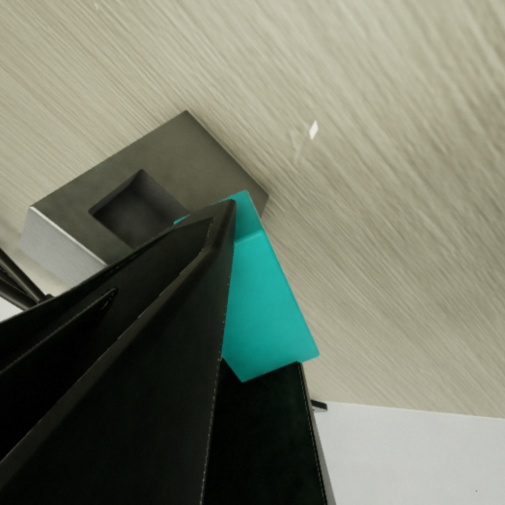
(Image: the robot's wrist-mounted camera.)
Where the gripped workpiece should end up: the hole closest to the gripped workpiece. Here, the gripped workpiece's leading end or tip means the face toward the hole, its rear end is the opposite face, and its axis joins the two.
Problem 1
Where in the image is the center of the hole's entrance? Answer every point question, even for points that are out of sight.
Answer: [170, 233]
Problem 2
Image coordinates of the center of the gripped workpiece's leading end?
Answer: [207, 301]
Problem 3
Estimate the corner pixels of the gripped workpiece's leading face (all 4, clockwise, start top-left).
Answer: [173, 220], [234, 316], [243, 386], [159, 275]
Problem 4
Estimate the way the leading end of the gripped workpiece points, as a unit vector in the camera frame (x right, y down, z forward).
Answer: [-0.91, 0.41, 0.08]
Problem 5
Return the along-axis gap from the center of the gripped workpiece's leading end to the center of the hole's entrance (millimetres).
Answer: 16.1 mm
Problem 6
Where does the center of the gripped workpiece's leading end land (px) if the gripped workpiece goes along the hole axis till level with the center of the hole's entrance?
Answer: [181, 309]
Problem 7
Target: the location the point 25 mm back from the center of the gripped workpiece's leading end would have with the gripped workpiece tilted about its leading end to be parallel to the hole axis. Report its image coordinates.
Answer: [263, 283]
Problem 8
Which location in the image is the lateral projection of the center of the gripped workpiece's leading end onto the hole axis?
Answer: [191, 217]
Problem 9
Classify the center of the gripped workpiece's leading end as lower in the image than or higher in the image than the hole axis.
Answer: lower
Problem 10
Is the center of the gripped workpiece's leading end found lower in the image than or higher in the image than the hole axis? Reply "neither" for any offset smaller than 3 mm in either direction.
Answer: lower
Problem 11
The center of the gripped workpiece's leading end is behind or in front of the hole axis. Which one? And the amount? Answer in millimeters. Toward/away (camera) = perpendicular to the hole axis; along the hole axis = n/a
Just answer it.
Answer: in front, 9.7 mm
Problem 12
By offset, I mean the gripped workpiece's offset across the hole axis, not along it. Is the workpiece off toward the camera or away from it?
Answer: toward
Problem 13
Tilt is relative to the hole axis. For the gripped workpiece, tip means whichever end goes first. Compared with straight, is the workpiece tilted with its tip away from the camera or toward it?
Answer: It's tilted with its tip toward the camera.
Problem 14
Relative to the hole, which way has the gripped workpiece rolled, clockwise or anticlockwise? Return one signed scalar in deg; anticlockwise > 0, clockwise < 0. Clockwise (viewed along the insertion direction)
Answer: 3
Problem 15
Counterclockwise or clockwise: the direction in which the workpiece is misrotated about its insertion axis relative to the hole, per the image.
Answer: counterclockwise
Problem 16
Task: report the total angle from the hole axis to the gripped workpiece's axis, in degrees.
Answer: 35°
